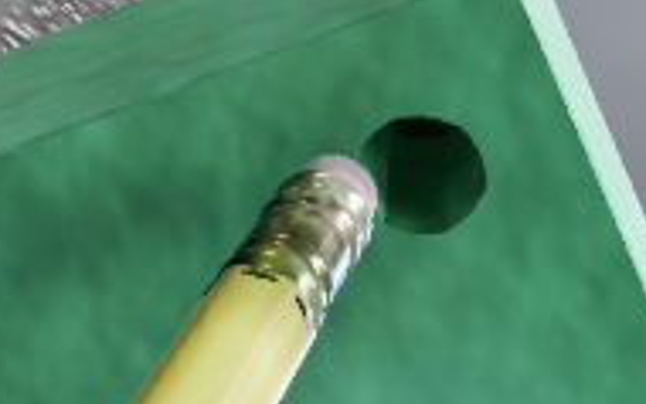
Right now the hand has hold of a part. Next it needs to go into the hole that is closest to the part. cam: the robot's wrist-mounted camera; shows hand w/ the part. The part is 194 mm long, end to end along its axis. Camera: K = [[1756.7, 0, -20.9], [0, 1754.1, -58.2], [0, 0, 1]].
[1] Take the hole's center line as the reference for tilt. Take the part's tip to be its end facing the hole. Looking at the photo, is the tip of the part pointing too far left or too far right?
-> It's pointing too far right.
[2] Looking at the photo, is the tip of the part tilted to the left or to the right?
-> To the right.
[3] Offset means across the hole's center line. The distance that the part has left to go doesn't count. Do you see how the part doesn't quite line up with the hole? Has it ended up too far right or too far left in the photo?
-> It's ended up too far left.
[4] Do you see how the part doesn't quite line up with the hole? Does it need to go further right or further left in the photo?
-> It needs to go further right.
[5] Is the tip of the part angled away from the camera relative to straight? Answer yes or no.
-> no
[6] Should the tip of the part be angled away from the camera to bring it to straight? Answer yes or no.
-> yes
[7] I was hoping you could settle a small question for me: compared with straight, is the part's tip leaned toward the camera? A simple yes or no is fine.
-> Yes
